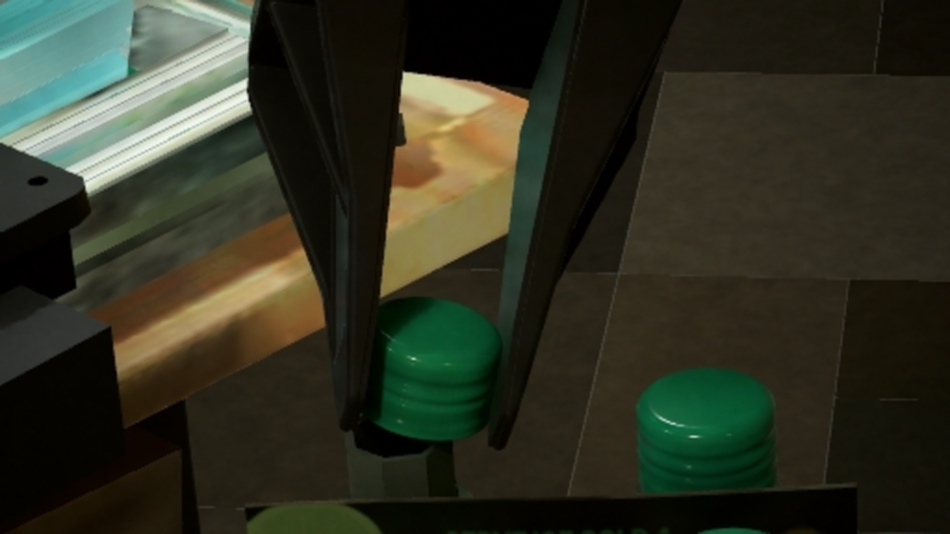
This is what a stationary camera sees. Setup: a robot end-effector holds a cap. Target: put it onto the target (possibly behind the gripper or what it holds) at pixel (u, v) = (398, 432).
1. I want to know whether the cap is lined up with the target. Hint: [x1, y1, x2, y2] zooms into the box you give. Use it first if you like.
[260, 274, 520, 534]
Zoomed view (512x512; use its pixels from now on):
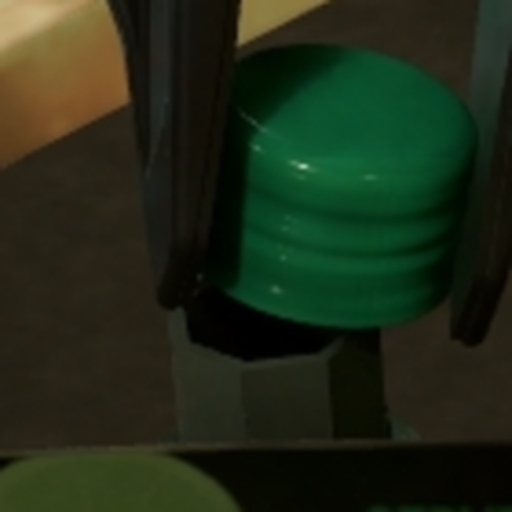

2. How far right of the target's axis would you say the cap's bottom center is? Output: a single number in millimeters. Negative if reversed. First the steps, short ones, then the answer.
Bottom at [317, 258], target at [272, 312]
Gap along the axis ≈ 3.9 mm
Pushed straight on, it lands at [320, 294]
Its miss has a component of 48.8 px right
Scale that way ≈ 10.84 px/mm
Offset = 48.8 / 10.84 = 4.5 mm
Answer: 4.5

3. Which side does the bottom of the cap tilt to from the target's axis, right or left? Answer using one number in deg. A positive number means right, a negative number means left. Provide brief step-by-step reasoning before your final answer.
Bottom at [317, 258]
10 mm back along its center line: [335, 164]
If it were straight, that would be at [309, 164]
The difference has a component of 25.8 px right
At about 10.93 px/mm, that's 25.8 / 10.93 = 2.4 mm
Its top leans asin(2.4 / 10) = 14° that way, so its bottom points left
Answer: -14

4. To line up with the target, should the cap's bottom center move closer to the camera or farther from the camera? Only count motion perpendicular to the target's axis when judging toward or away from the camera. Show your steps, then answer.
Bottom at [317, 258], target at [272, 312]
Gap along the axis ≈ 3.9 mm
Pushed straight on, it lands at [320, 294]
Its miss has a component of 14.0 px farther from the camera
Scale that way ≈ 5.61 px/mm
Offset = 14.0 / 5.61 = 2.5 mm
Answer: Closer

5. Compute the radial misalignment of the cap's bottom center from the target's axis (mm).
5.1
